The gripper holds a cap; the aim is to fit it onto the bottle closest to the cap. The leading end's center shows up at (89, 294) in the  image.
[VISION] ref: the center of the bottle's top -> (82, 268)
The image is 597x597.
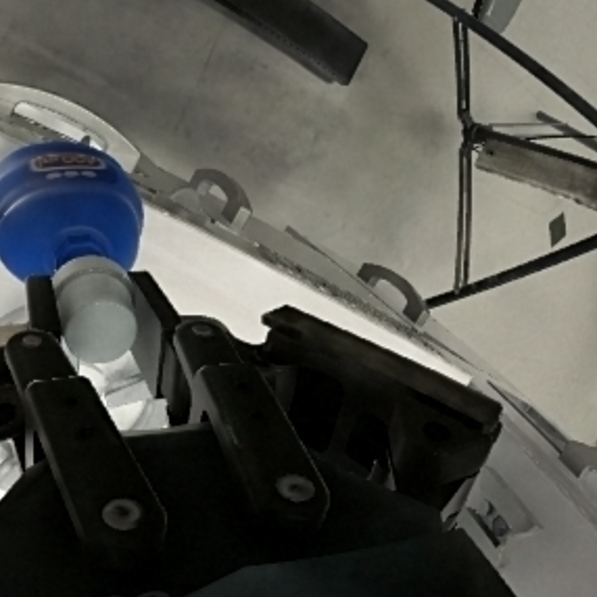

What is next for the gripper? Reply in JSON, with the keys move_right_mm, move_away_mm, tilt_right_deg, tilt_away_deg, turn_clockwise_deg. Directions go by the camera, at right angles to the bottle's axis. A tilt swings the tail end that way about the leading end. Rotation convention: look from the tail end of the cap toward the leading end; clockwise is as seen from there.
{"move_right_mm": 0.4, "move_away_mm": 5.9, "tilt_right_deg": 0, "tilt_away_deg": 0, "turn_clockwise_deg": 0}
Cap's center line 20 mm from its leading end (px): (99, 327)
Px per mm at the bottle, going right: 2.9
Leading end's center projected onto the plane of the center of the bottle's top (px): (77, 253)
